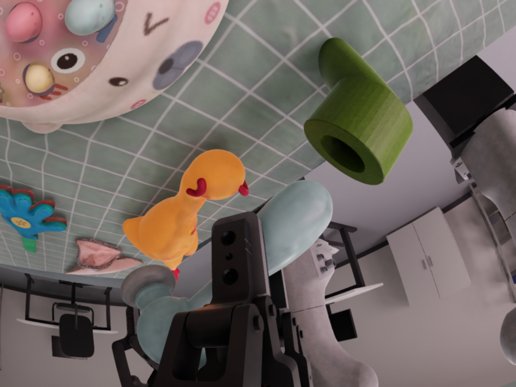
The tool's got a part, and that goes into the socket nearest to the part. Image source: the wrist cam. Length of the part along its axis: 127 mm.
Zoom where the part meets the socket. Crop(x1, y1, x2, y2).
crop(150, 30, 430, 310)
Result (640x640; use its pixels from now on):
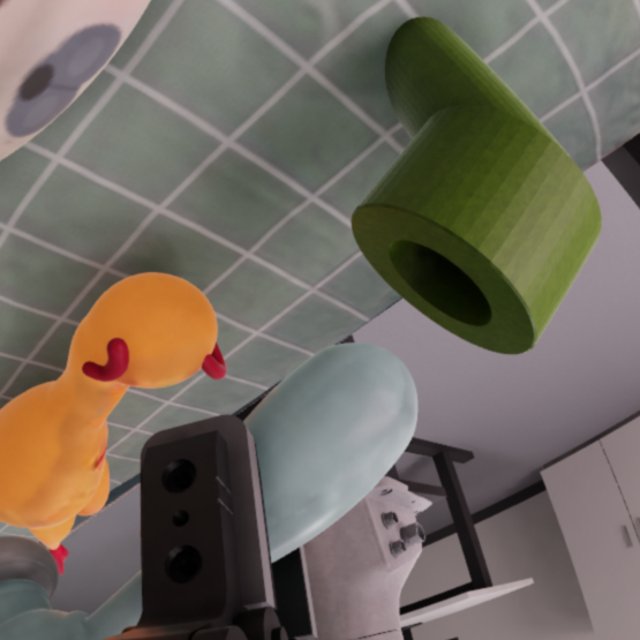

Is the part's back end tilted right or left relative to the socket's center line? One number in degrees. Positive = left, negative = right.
7

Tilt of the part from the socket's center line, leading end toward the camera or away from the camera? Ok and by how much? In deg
away, 11°

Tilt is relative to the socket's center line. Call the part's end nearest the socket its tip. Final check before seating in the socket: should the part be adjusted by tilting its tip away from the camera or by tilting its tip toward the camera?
It should be adjusted by tilting its tip 11° toward the camera.

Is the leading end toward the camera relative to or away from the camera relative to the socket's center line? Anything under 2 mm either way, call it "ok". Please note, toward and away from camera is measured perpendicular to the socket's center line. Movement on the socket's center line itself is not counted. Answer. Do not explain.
toward
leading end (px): [397, 363]
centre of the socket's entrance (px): [439, 284]
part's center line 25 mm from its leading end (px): [322, 439]
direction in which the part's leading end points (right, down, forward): [0.72, -0.66, 0.19]
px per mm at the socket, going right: 3.6
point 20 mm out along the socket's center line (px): [398, 340]
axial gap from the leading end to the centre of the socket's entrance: 29.5 mm
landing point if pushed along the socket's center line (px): [466, 268]
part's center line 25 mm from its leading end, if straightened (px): [331, 450]
